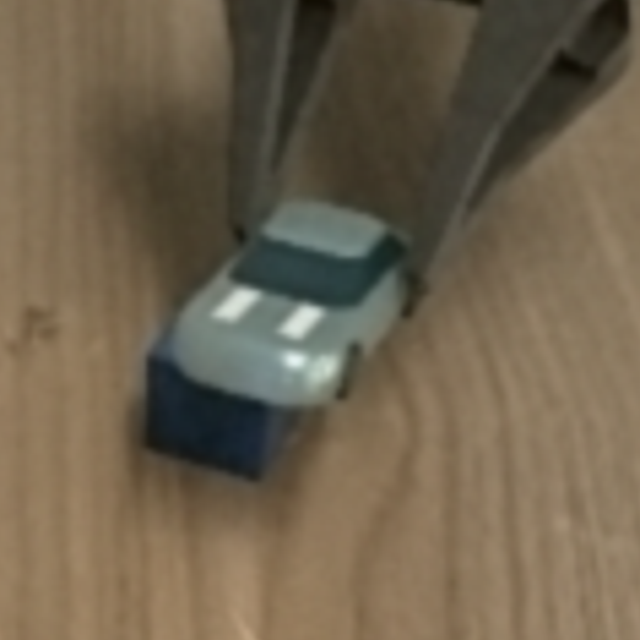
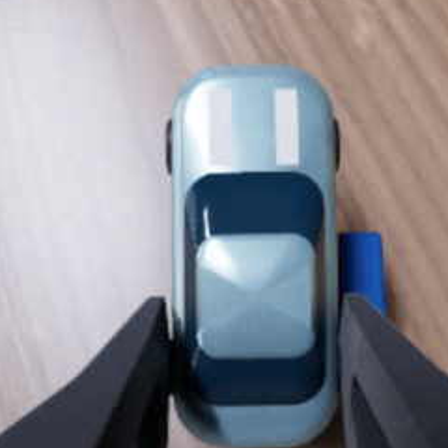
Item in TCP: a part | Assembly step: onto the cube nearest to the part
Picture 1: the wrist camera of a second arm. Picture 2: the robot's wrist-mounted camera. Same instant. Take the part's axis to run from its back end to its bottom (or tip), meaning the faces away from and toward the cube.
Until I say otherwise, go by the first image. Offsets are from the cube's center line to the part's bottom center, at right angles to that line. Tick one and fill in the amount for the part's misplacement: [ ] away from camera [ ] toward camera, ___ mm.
Toward camera, 9.8 mm

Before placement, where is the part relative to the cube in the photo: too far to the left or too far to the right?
It's too far to the right.

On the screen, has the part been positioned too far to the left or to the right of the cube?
It has been positioned too far to the right.

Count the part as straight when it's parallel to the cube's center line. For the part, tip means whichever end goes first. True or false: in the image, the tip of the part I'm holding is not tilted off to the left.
False

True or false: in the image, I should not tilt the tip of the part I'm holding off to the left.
True

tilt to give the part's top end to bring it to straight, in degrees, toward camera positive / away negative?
+10.1°
